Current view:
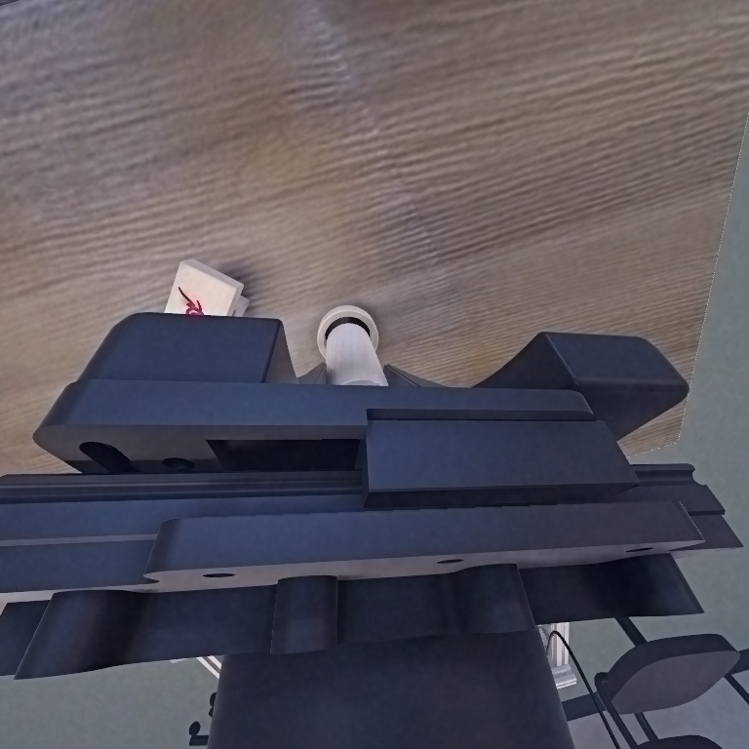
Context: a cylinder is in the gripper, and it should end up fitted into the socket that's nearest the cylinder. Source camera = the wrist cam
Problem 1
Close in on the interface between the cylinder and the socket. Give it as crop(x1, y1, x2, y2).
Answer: crop(300, 300, 410, 410)
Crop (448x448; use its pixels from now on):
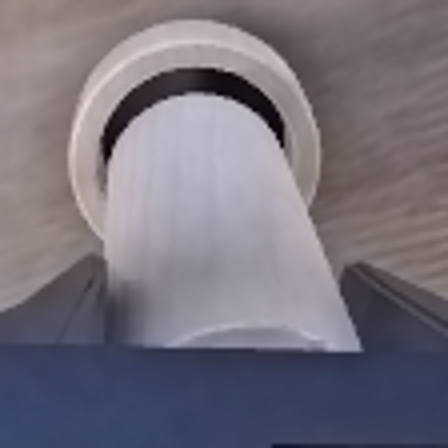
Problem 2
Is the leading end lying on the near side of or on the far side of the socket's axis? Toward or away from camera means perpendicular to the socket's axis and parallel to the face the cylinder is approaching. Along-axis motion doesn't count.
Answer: Far side
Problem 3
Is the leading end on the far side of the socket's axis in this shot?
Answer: Yes
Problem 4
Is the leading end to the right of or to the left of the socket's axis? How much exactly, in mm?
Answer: 0.0 mm
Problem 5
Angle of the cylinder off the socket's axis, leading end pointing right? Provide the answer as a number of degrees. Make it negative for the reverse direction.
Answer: -1
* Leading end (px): (198, 182)
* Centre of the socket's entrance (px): (196, 164)
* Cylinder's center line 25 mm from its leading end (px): (206, 233)
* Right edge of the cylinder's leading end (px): (287, 171)
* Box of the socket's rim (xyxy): [95, 66, 296, 256]
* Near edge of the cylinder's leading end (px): (187, 94)
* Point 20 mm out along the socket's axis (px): (201, 205)
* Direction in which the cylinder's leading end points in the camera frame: [-0.13, -0.40, 0.91]
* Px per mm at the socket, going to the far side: 5.7
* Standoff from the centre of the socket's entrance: 1.8 mm
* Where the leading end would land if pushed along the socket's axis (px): (198, 178)
